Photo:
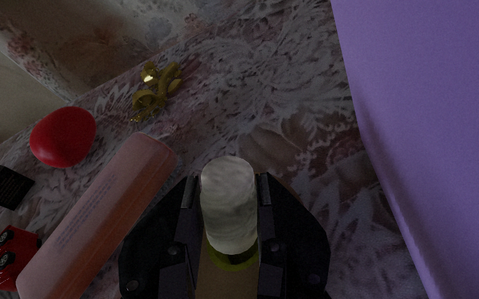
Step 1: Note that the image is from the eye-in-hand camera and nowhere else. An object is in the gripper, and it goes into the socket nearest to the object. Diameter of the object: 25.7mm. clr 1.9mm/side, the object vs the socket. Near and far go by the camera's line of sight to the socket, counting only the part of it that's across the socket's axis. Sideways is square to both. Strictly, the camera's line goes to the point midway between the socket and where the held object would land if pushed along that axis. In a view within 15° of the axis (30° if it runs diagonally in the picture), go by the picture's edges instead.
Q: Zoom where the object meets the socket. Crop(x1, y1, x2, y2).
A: crop(120, 129, 290, 299)
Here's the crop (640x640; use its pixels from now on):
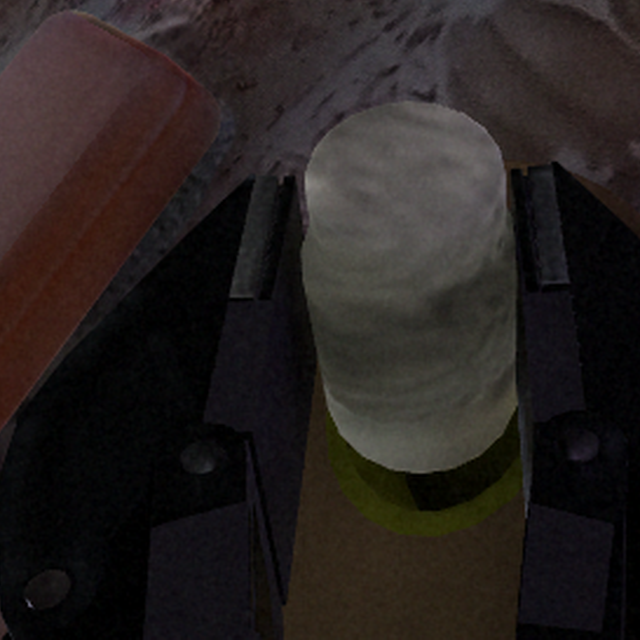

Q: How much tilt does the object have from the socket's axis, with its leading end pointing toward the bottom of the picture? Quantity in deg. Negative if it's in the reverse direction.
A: 24

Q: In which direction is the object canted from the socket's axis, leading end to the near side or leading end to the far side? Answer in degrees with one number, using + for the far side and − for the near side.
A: 11

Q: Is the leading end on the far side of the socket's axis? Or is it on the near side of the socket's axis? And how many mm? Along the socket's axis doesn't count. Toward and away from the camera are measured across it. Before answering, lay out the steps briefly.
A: Leading end at (423, 388), socket at (438, 399)
Gap along the axis ≈ 5.2 mm
Pushed straight in, it lands at (440, 401)
Its miss has a component of 2.7 px to the near side
Scale that way ≈ 6.2 px/mm
Offset = 2.7 / 6.2 = 0.4 mm
So: near side, 0.4 mm
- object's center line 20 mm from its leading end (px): (415, 298)
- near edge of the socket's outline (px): (516, 458)
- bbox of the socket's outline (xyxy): [345, 299, 536, 510]
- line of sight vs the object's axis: 32°
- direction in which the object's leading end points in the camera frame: [0.03, 0.74, 0.67]
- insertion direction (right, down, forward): [0.43, 0.54, 0.73]
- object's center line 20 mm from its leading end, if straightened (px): (350, 333)
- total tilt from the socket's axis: 26°
